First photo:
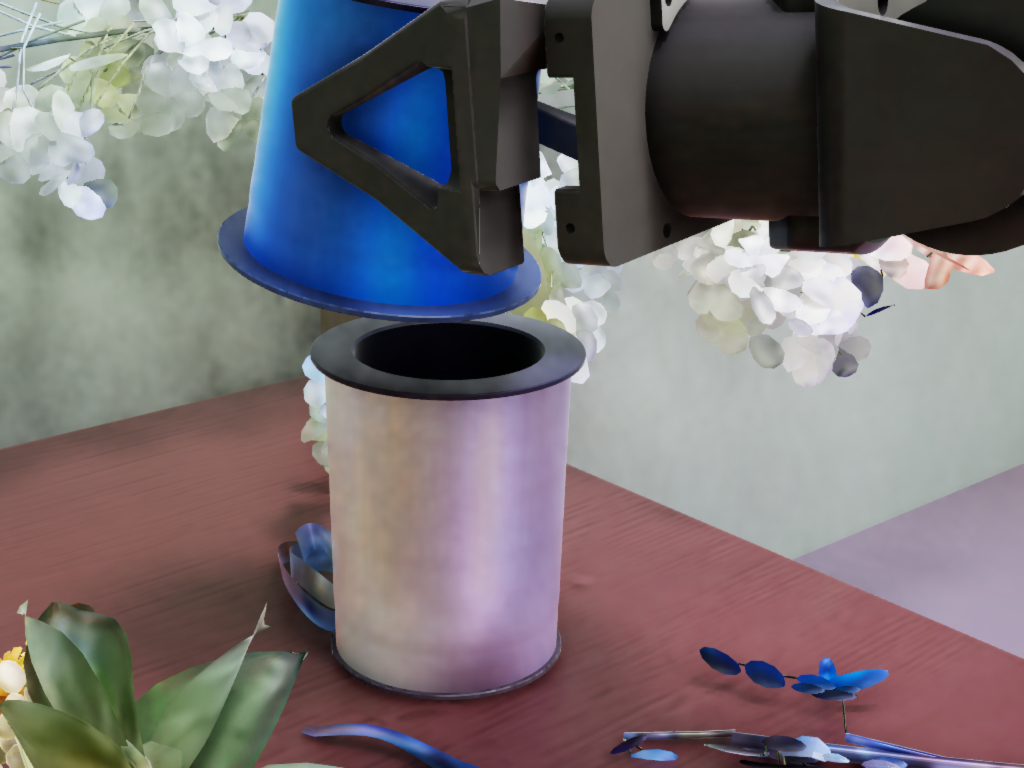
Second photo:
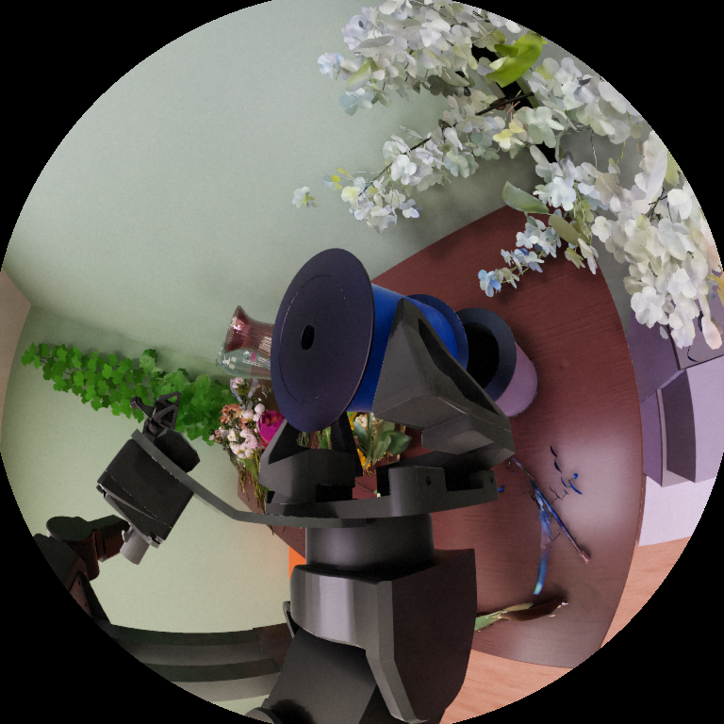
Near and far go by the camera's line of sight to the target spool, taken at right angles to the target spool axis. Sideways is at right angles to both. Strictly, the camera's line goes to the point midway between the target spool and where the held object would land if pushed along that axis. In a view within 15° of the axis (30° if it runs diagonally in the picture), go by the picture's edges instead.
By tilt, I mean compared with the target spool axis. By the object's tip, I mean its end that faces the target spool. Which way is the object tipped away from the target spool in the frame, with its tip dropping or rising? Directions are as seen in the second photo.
rising
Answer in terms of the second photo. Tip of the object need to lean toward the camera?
Yes
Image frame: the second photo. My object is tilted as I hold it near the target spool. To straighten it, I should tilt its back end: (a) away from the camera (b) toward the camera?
a
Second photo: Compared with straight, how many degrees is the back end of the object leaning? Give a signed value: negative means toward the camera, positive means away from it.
-7°
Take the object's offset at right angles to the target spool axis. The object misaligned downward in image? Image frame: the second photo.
Yes
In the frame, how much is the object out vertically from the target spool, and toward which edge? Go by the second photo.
16.8 mm, toward the bottom edge
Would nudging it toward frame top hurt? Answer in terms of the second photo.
No
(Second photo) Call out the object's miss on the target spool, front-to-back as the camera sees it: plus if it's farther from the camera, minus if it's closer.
+22.2 mm
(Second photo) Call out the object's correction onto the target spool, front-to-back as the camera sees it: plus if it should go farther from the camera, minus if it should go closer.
-22.2 mm
